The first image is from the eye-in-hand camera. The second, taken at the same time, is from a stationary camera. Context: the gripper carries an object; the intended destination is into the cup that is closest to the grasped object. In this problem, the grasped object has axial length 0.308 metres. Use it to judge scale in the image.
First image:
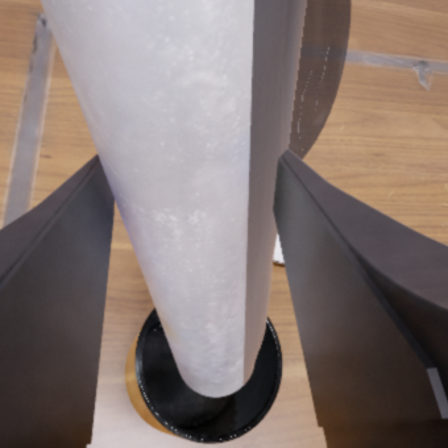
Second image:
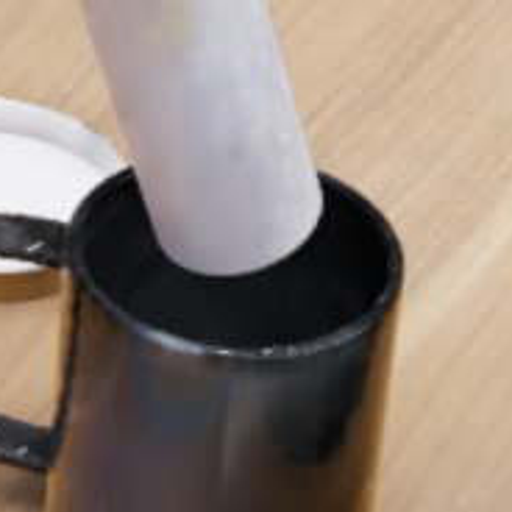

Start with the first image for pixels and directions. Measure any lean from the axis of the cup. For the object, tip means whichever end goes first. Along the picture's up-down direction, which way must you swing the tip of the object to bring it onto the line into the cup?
Upward
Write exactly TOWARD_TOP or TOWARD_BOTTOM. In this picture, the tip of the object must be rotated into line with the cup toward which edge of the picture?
TOWARD_TOP
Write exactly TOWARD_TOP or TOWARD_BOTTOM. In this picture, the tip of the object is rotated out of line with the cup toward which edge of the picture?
TOWARD_BOTTOM
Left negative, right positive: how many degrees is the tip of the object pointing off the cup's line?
15°
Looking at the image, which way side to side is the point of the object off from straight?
Right
